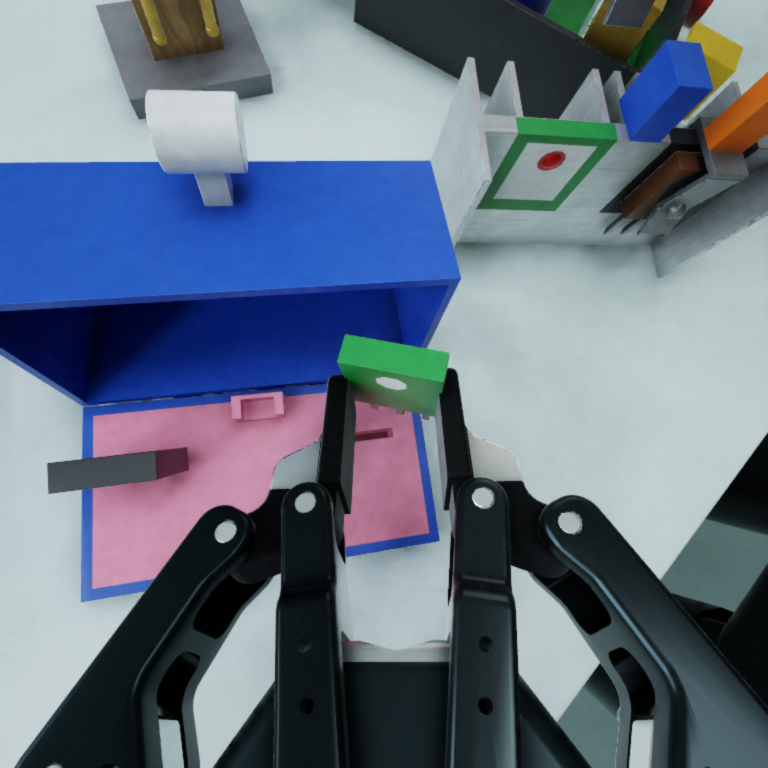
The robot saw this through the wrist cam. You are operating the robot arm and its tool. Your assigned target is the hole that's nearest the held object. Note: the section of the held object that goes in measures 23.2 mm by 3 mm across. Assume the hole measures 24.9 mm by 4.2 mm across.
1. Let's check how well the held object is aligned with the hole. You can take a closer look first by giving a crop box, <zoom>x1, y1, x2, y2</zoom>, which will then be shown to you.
<zoom>290, 320, 520, 550</zoom>
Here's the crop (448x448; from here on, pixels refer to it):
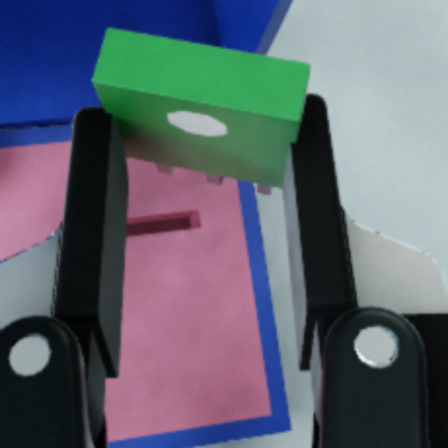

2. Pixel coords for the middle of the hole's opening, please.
(145, 225)

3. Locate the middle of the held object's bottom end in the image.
(216, 182)

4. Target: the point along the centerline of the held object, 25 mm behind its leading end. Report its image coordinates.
(210, 140)

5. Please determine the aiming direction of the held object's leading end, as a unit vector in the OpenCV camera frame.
[0.08, 0.35, 0.93]

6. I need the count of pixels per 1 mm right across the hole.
4.5

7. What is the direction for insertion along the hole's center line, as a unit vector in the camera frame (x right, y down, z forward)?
[-0.15, 0.22, 0.96]

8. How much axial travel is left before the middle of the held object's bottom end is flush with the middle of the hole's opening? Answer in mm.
Unclear when looking along the axis: about 9 to 28 mm. A look from the side would help.

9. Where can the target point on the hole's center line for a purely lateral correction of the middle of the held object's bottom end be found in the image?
(155, 215)

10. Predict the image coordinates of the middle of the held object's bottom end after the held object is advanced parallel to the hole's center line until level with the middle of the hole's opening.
(200, 195)

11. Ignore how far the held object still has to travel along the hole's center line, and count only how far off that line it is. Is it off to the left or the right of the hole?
right

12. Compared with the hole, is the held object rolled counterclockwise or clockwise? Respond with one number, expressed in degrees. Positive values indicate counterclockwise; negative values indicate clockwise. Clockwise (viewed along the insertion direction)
-21

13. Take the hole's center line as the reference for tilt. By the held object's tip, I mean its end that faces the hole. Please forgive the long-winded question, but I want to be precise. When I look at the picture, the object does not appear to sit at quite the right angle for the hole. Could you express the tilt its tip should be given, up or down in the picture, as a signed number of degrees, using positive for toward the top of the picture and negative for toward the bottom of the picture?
+8°

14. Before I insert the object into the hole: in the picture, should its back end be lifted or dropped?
Dropped

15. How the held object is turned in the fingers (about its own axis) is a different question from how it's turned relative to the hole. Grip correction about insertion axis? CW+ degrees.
-15°

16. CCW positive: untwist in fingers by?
+15°

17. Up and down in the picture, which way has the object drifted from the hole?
Up
